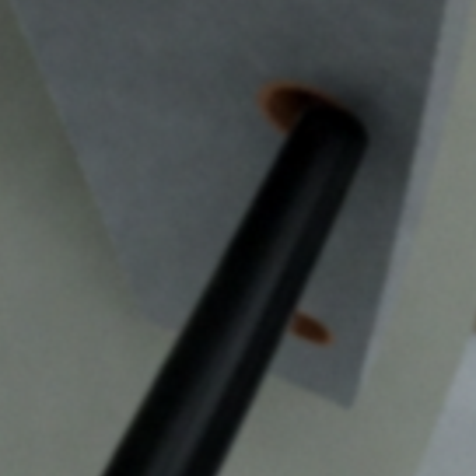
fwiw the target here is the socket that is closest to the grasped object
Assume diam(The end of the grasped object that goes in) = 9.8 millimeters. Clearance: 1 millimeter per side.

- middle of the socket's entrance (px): (309, 118)
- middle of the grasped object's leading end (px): (337, 123)
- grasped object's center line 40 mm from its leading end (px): (198, 402)
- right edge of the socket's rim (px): (352, 139)
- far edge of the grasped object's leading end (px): (328, 139)
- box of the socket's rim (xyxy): [266, 87, 353, 147]
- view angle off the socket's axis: 58°
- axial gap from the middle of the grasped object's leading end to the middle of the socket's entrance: 1.0 mm
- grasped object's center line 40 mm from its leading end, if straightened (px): (202, 404)
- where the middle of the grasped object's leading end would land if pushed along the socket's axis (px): (339, 117)
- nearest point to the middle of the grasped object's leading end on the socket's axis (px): (306, 124)

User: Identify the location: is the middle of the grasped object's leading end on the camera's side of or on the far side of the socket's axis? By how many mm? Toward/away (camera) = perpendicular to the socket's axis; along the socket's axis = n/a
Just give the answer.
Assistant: camera's side, 3.5 mm
